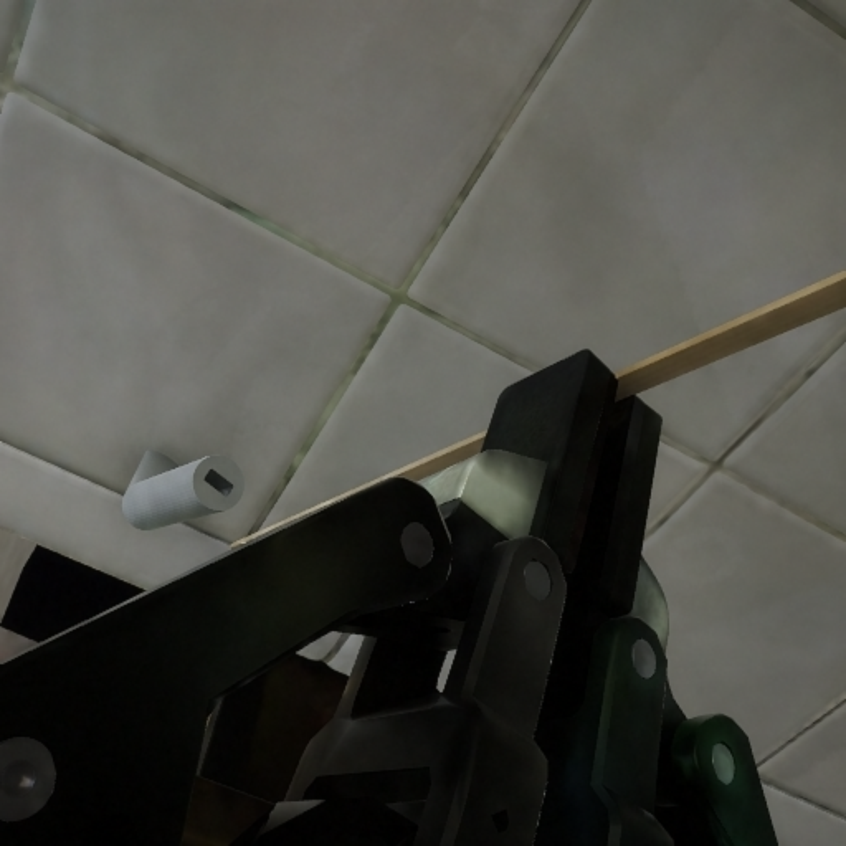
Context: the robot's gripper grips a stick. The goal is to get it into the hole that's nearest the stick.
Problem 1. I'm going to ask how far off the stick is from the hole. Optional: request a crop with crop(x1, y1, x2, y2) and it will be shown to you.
crop(110, 460, 370, 720)
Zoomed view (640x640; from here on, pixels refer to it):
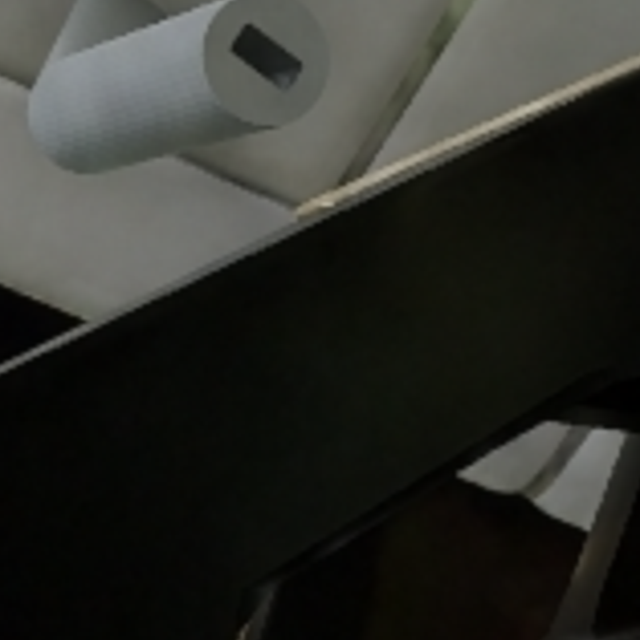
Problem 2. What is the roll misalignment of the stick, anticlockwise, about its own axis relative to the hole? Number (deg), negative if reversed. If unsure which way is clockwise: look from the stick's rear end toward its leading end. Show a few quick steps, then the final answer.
Across its leading end, its midline runs from (317, 226) to (320, 214)
Matched to the hole, that would run from (315, 226) to (321, 215)
So it's rolled about 14° anticlockwise
So: 14
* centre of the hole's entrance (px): (267, 57)
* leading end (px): (318, 220)
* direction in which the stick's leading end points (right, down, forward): [-0.62, 0.30, 0.72]
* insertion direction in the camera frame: [-0.61, 0.19, 0.77]
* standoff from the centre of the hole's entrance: 3.3 mm
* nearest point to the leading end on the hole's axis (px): (281, 53)
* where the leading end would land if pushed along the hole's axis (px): (304, 223)
